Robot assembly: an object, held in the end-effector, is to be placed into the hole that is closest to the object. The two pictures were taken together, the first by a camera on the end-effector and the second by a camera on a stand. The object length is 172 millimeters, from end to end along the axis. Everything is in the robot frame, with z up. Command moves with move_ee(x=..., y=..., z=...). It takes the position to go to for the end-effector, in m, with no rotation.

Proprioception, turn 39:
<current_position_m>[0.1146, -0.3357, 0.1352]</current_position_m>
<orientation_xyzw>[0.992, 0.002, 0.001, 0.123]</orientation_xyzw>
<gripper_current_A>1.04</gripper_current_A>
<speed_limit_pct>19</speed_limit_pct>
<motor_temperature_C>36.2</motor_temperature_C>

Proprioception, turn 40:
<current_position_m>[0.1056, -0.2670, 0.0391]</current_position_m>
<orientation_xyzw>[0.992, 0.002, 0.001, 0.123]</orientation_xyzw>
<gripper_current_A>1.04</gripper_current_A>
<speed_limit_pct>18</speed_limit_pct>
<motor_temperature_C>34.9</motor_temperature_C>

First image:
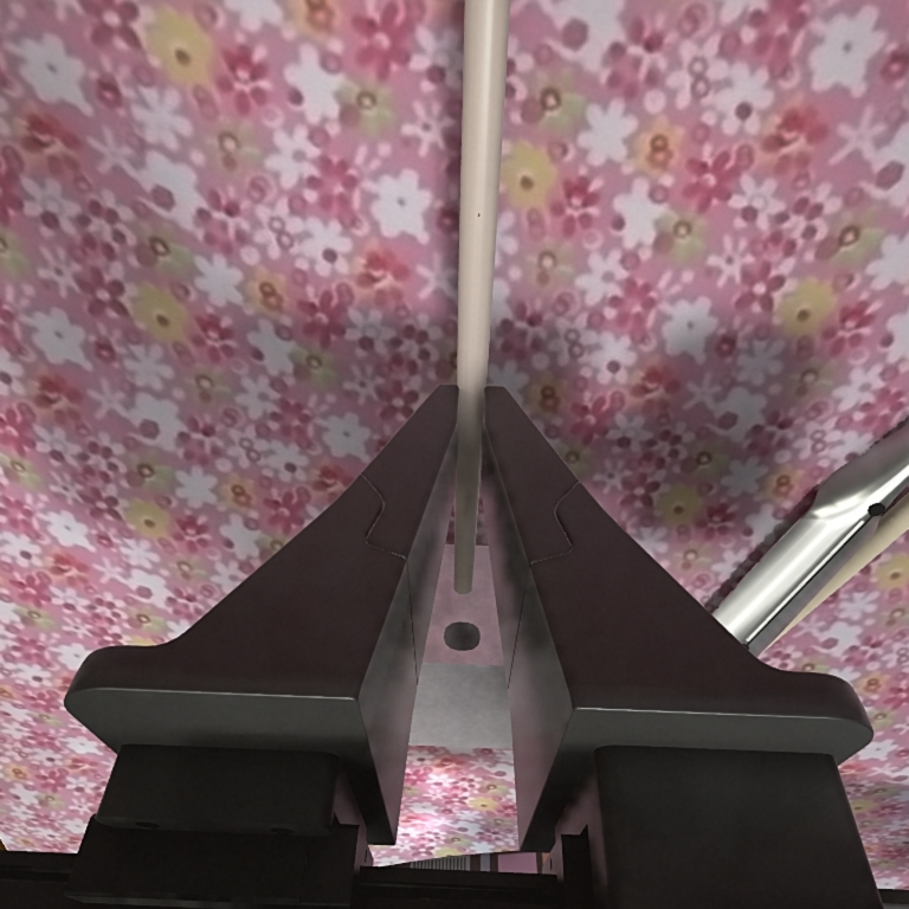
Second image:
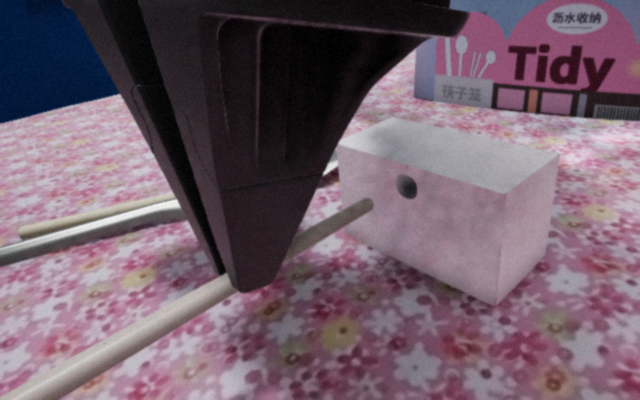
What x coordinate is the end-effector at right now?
0.1056

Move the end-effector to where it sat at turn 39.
move_ee(x=0.1146, y=-0.3357, z=0.1352)

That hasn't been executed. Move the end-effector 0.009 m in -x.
move_ee(x=0.0966, y=-0.2670, z=0.0391)
